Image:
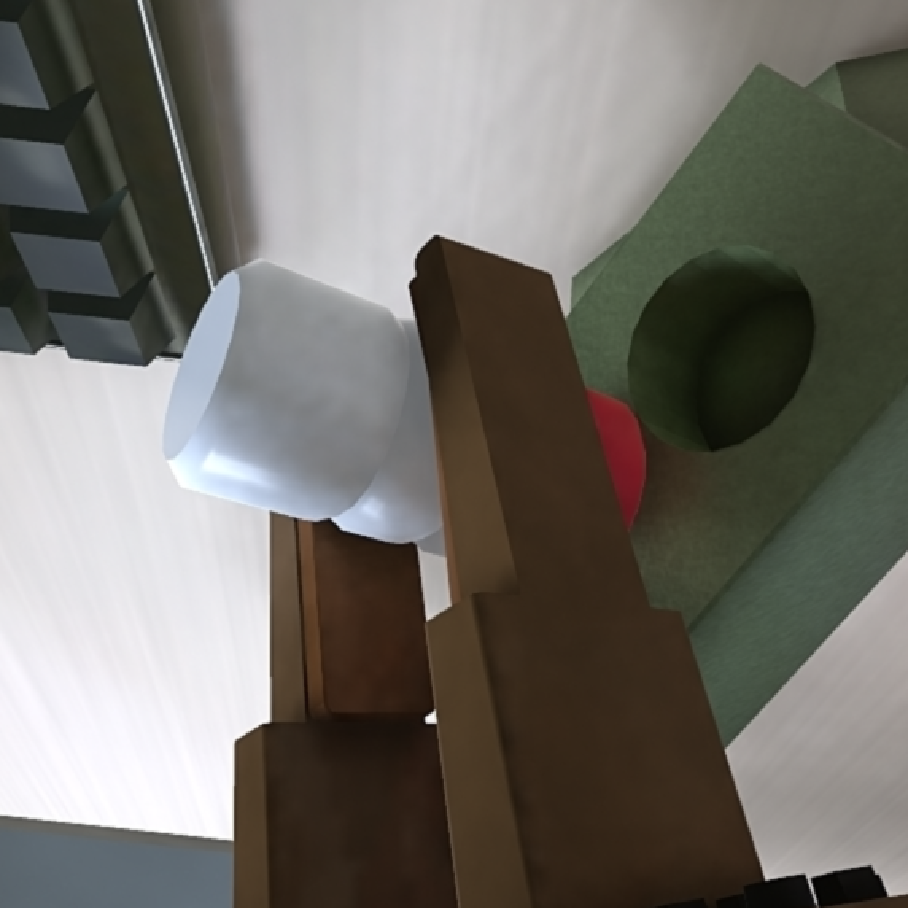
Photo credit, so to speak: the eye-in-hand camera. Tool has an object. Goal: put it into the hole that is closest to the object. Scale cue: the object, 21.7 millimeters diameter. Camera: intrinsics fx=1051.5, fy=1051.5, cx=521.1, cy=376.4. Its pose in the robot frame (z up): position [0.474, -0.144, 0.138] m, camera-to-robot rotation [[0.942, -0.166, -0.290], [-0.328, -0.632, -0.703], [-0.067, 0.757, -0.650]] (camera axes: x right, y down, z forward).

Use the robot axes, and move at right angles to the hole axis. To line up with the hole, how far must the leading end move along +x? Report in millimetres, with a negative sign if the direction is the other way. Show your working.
Move down in the image ≈ -19.9 mm, along [-0.54, -0.45, 0.71]
Move farther from the camera ≈ -4.5 mm, along [-0.75, -0.12, -0.65]
x: -19.9 × -0.54 + -4.5 × -0.75 = 14.1 mm
Answer: 14.1

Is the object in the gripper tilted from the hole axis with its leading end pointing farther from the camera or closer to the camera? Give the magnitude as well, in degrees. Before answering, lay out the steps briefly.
Leading end at [589, 491]
30 mm back along its center line: [340, 410]
If it were straight, that would be at [382, 420]
The difference has a component of 53.0 px farther from the camera
At about 6.48 px/mm, that's 53.0 / 6.48 = 8.2 mm
Its back end leans asin(8.2 / 30) = 16° that way, so its leading end points closer to the camera
Answer: closer, 16°

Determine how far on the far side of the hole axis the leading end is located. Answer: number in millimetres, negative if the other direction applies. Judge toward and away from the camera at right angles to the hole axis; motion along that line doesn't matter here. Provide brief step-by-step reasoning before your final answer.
Leading end at [589, 491], hole at [714, 346]
Gap along the axis ≈ 4.0 mm
Pushed straight in, it lands at [611, 498]
Its miss has a component of 32.2 px farther from the camera
Scale that way ≈ 7.16 px/mm
Offset = 32.2 / 7.16 = 4.5 mm
Answer: 4.5

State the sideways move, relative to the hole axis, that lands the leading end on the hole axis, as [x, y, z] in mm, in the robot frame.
[14.1, 9.6, -11.3]

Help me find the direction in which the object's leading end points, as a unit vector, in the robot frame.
[0.60, -0.79, -0.12]

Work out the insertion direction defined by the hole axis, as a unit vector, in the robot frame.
[0.38, -0.88, -0.28]

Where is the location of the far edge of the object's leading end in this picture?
[547, 463]

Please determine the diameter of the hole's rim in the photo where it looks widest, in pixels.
217 px

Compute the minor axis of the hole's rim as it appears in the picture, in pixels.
172 px

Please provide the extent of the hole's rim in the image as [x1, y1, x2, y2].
[627, 246, 813, 451]

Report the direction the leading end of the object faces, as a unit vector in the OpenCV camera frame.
[0.83, 0.31, 0.46]
